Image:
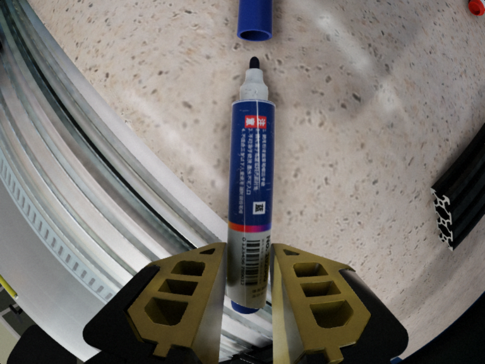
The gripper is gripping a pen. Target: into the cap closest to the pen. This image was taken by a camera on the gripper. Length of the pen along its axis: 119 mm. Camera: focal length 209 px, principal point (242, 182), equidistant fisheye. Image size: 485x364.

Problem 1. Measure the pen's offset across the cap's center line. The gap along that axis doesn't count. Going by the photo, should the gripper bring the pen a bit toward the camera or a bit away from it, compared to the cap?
A bit toward the camera, 5 mm.
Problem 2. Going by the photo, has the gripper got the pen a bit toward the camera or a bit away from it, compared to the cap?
A bit away from the camera, 5 mm.
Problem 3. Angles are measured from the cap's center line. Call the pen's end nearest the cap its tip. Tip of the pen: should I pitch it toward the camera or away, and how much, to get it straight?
Toward, 14°
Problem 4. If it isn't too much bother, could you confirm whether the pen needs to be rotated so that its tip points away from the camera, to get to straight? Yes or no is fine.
No
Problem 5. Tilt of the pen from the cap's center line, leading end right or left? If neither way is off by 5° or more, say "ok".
ok
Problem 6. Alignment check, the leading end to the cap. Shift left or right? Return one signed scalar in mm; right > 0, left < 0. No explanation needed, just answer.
0
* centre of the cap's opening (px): (254, 35)
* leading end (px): (254, 56)
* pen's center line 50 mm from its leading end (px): (251, 166)
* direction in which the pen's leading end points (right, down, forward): [0.03, -1.00, -0.09]
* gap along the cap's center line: 9 mm
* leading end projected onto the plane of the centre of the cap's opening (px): (255, 39)
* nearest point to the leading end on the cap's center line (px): (253, 53)
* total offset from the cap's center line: 5 mm
